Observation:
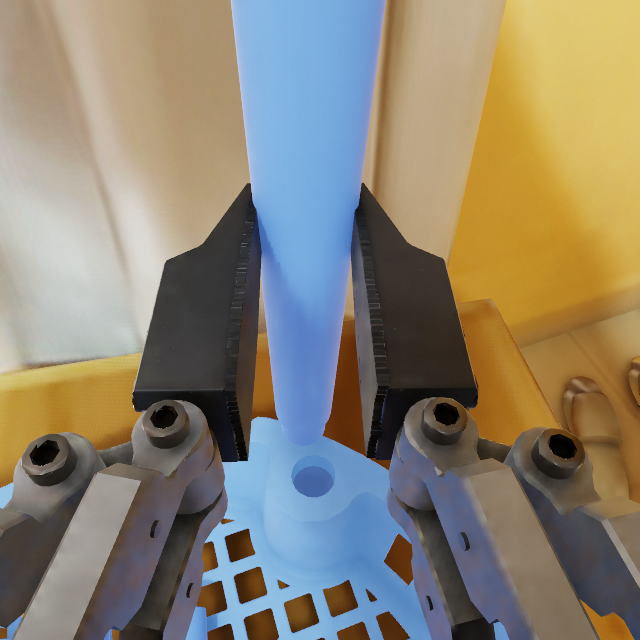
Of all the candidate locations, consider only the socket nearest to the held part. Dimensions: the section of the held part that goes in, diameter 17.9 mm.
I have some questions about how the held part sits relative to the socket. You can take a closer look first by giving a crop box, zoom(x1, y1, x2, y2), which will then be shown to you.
zoom(160, 290, 420, 550)
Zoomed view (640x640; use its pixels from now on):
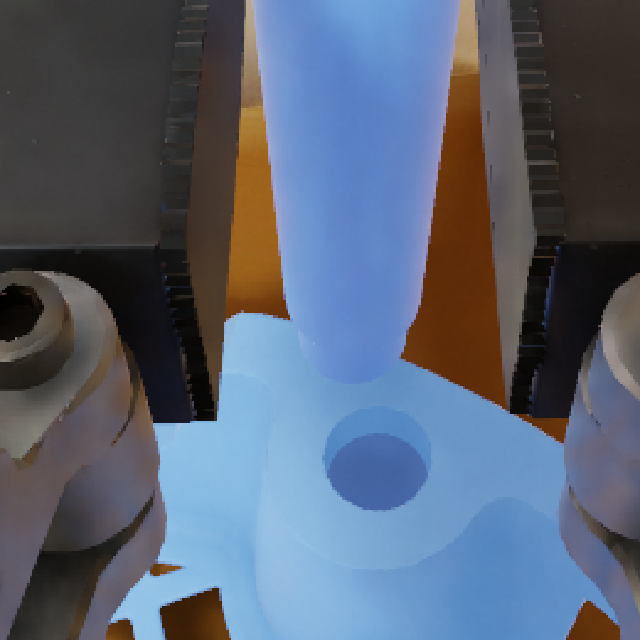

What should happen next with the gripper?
Swing the held part's top 8 degrees further from the camera, pivoting on its lower end. Move the held part 3.8 mm to the right and 12.9 mm nearer to the camera. Then slide it straight in.

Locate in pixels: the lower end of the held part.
[352, 333]

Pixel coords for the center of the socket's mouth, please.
[377, 456]

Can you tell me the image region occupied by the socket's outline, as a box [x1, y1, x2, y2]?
[323, 406, 431, 509]

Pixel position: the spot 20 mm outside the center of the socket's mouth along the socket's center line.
[377, 408]

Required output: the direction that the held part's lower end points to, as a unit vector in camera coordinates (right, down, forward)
[-0.03, 0.51, 0.86]

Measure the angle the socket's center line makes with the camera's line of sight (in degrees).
22 degrees

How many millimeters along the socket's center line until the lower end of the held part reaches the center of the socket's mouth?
21.5 mm

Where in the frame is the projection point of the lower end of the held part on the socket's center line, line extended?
[377, 404]

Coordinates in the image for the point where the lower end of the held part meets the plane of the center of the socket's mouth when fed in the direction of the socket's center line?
[354, 388]

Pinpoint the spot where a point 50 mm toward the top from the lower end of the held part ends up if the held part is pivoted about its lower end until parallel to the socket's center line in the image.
[346, 165]

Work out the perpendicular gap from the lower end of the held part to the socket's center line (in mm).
13.4 mm

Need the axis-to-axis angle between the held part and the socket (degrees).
8 degrees
